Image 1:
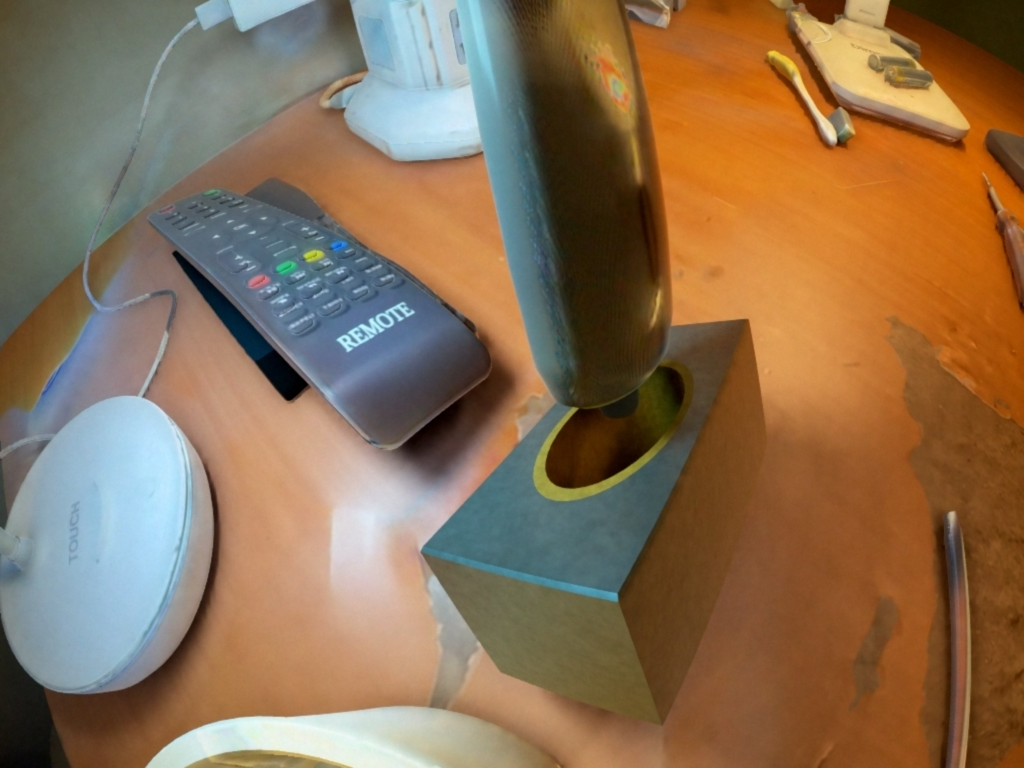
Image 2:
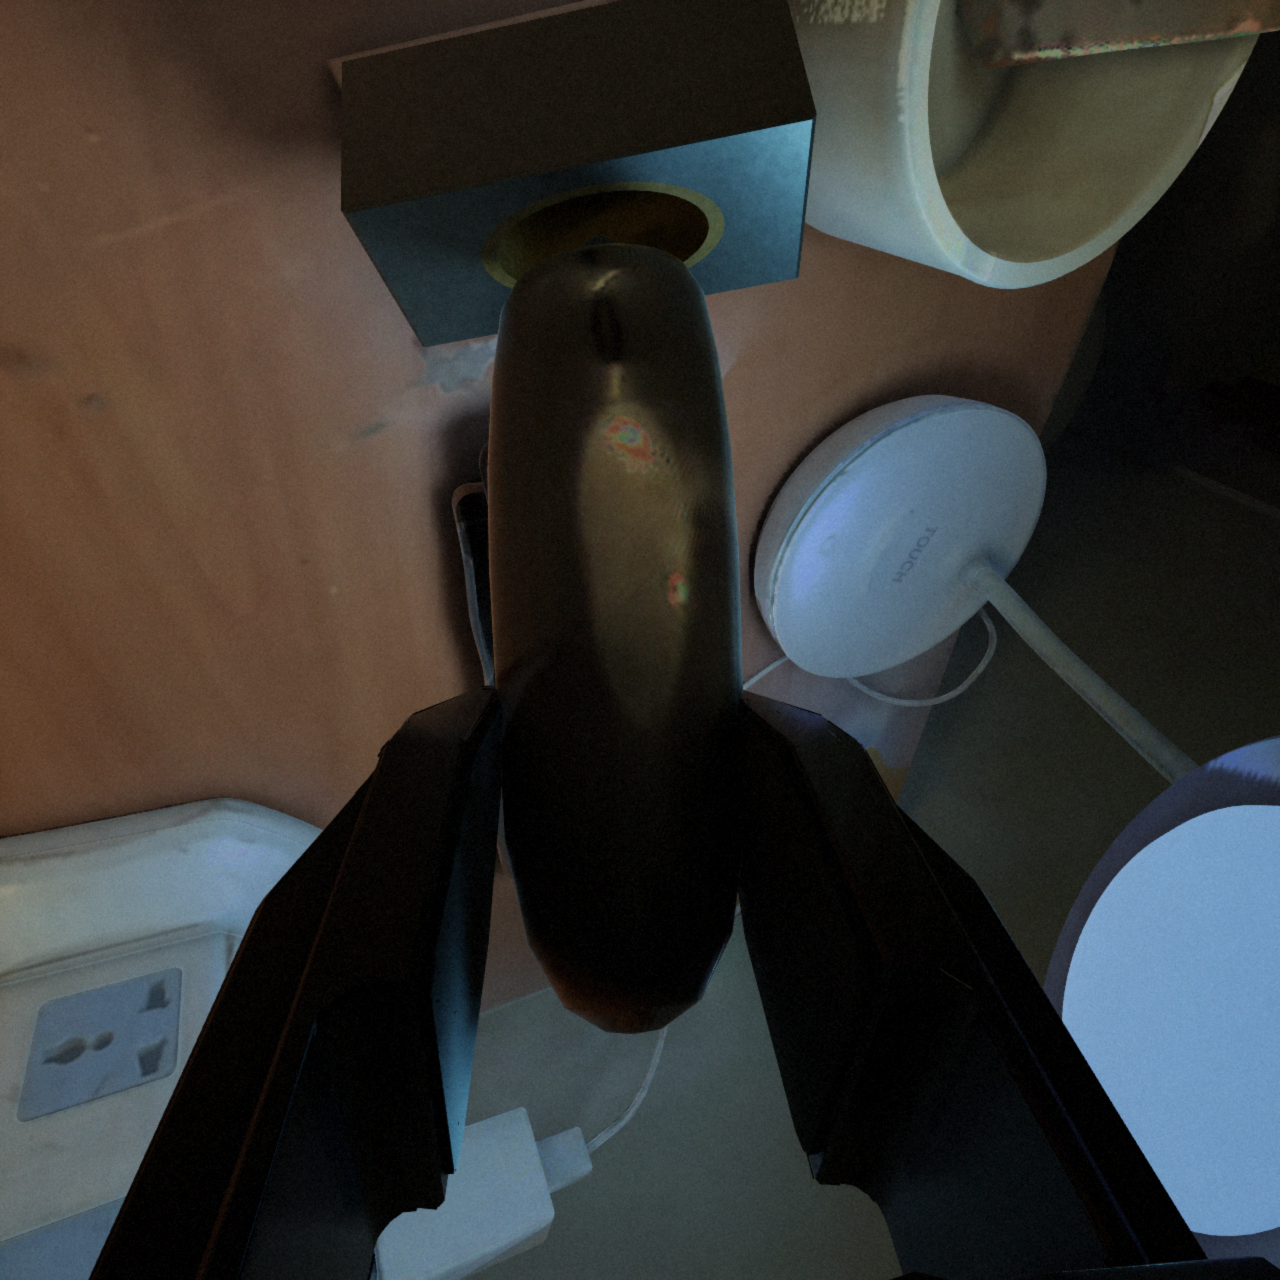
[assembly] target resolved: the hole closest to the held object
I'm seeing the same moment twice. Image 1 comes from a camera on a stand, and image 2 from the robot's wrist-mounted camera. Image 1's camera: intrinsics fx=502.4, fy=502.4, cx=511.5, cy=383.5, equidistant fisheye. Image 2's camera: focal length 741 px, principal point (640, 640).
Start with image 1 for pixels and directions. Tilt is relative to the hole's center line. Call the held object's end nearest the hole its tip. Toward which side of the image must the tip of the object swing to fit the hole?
Right

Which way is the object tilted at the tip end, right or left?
Left

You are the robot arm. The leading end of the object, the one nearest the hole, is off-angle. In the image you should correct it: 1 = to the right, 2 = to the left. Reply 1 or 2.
1

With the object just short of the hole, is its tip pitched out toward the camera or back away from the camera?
Back away from the camera
